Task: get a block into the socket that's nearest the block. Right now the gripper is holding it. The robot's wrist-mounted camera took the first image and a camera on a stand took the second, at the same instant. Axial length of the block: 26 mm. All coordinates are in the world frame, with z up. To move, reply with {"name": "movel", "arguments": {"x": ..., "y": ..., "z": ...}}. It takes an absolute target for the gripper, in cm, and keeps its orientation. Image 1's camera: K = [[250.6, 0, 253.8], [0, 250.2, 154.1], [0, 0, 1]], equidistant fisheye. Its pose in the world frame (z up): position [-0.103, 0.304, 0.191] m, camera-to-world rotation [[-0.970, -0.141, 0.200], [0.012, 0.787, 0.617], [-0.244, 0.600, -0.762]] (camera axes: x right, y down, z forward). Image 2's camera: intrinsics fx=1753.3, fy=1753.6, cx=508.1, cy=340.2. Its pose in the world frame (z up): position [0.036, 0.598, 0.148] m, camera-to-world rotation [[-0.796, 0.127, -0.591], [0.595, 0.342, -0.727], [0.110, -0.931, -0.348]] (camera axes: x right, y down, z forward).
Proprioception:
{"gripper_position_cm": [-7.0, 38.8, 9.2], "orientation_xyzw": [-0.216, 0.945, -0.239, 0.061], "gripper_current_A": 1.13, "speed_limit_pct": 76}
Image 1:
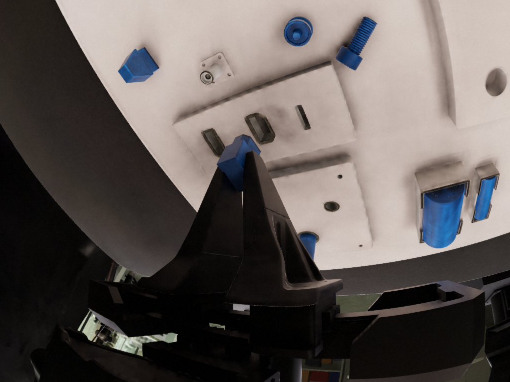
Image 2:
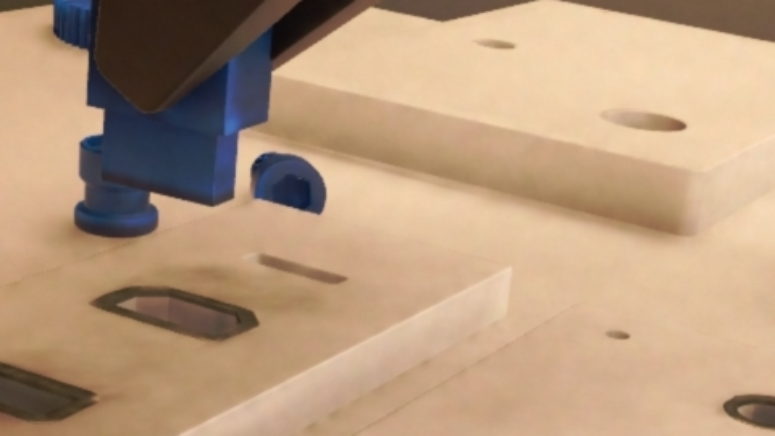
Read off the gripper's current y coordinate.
38.8 cm
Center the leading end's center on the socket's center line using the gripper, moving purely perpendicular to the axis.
{"name": "movel", "arguments": {"x": -7.3, "y": 38.7, "z": 9.2}}
